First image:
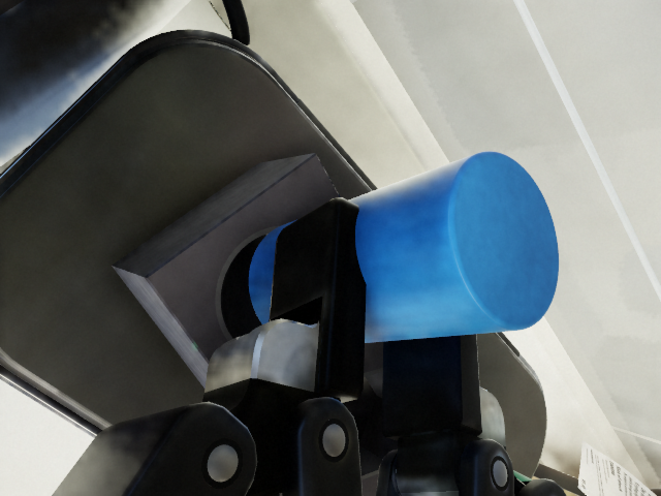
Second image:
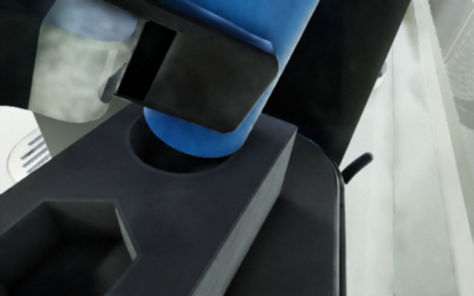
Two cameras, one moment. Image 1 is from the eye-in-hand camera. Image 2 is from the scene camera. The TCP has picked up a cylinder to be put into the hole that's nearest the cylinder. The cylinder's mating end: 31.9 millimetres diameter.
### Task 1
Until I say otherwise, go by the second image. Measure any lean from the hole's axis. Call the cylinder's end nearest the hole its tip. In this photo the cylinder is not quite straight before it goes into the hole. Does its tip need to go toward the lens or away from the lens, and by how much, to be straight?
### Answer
Toward the lens, 2.8°
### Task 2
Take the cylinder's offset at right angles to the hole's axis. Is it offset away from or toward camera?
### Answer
Toward
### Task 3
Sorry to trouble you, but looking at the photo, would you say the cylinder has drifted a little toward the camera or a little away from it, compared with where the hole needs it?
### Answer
toward
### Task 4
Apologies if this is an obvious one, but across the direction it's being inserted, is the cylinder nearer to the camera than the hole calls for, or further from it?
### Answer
nearer
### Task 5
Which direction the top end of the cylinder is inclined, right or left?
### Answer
It is inclined to the right.
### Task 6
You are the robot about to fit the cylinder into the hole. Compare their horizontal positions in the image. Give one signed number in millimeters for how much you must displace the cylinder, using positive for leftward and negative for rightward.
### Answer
+3.8 mm
